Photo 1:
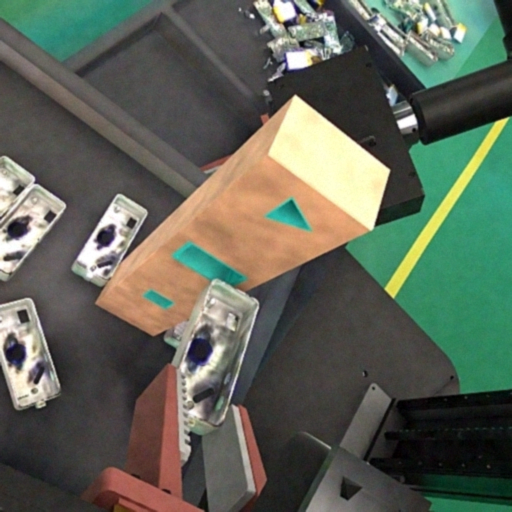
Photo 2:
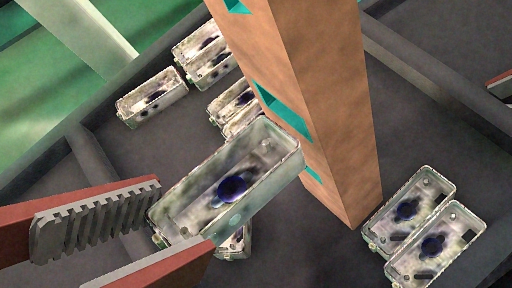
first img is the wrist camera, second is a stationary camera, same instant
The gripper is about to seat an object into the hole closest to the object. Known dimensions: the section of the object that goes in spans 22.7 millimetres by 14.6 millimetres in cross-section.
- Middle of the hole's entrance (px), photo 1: (208, 267)
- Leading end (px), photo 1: (231, 293)
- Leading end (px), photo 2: (287, 136)
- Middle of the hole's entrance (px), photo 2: (282, 111)
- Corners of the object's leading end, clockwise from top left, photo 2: (265, 111), (302, 139), (309, 161), (274, 134)
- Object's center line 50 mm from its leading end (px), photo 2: (182, 227)
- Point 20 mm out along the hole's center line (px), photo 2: (246, 146)
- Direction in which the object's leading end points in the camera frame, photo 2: [0.74, -0.63, 0.24]
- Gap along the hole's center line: 7.5 mm
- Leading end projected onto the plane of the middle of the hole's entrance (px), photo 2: (301, 122)
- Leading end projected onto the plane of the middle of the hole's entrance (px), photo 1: (237, 278)
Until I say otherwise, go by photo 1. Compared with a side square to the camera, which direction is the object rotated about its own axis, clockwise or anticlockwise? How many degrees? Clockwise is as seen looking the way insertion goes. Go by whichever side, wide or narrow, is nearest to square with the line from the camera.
Clockwise, 16°
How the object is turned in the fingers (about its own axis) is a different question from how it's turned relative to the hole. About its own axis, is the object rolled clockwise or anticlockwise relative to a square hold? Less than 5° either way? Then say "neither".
Anticlockwise
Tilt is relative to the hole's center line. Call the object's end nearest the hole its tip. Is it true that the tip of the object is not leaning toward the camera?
Yes
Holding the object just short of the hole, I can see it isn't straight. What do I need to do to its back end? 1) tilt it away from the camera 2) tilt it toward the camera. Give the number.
1
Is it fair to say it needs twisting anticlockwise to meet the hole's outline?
No
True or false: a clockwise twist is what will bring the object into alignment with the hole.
True
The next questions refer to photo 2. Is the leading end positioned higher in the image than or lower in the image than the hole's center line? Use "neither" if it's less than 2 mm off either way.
Lower
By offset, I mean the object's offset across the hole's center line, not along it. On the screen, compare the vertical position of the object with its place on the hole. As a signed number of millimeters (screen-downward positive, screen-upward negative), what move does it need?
-8.3 mm
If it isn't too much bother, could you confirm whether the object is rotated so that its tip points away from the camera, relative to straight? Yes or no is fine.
Yes
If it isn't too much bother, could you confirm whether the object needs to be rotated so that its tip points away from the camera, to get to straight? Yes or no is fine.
No
